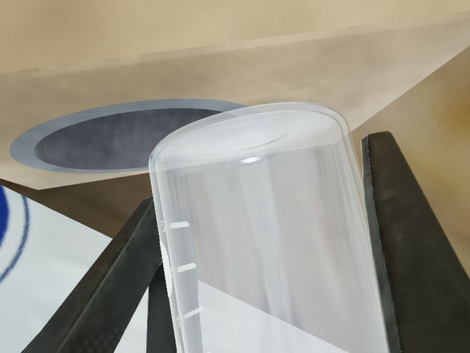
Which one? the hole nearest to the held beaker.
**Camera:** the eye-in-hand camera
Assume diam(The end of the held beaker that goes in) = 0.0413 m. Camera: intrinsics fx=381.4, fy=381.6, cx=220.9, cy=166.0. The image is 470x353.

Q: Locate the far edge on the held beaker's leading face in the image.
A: (237,152)

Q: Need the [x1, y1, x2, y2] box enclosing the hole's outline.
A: [34, 108, 246, 169]

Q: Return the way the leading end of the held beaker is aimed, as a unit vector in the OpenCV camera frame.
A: [-0.18, -0.97, 0.18]

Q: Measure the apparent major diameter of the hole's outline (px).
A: 214 px

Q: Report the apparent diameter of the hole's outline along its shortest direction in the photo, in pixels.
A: 57 px

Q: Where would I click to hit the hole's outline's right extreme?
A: (246,129)

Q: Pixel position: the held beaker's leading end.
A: (243,132)

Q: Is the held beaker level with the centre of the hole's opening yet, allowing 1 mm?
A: Yes

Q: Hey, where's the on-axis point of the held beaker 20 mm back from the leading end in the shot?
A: (263,227)

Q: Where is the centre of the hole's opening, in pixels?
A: (146,145)

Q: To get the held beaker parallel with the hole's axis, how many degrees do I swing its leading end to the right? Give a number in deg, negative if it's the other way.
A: 0.9

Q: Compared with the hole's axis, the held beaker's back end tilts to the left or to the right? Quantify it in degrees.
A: Right, 0.9°

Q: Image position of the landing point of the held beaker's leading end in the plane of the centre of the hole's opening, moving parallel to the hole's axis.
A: (243,130)

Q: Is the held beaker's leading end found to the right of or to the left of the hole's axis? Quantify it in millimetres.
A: Right, 20 mm
